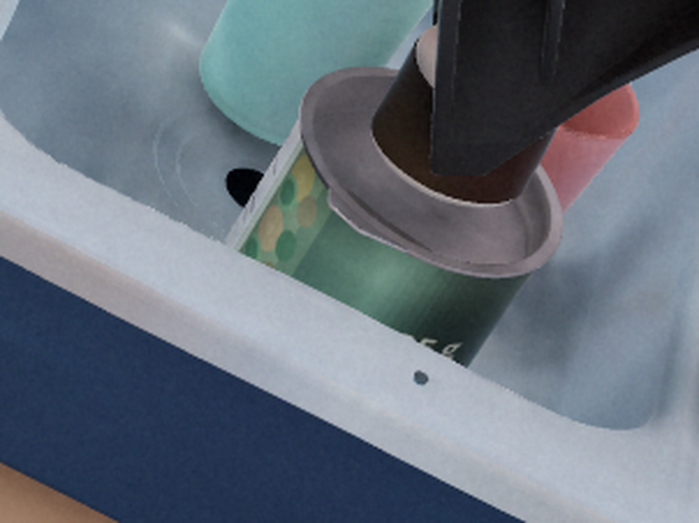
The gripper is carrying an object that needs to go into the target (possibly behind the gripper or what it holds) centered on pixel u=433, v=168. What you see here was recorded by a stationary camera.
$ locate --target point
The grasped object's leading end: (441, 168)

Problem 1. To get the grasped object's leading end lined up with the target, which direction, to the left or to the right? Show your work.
Bottom at (441, 168), target at (433, 168)
Gap along the axis ≈ 0.9 mm
Pushed straight in, it lands at (439, 171)
Its miss has a component of 7.1 px to the right
Scale that way ≈ 4.43 px/mm
Offset = 7.1 / 4.43 = 1.6 mm
Final answer: left
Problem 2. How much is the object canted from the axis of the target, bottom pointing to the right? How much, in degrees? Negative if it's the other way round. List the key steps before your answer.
Bottom at (441, 168)
10 mm back along its center line: (460, 136)
If it were straight, that would be at (461, 136)
The difference has a component of 1.9 px to the left
At about 4.46 px/mm, that's 1.9 / 4.46 = 0.4 mm
Its tail end leans asin(0.4 / 10) = 2° that way, so its bottom points to the right
Final answer: +2
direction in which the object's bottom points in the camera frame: [-0.41, 0.71, 0.57]
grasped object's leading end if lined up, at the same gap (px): (434, 165)
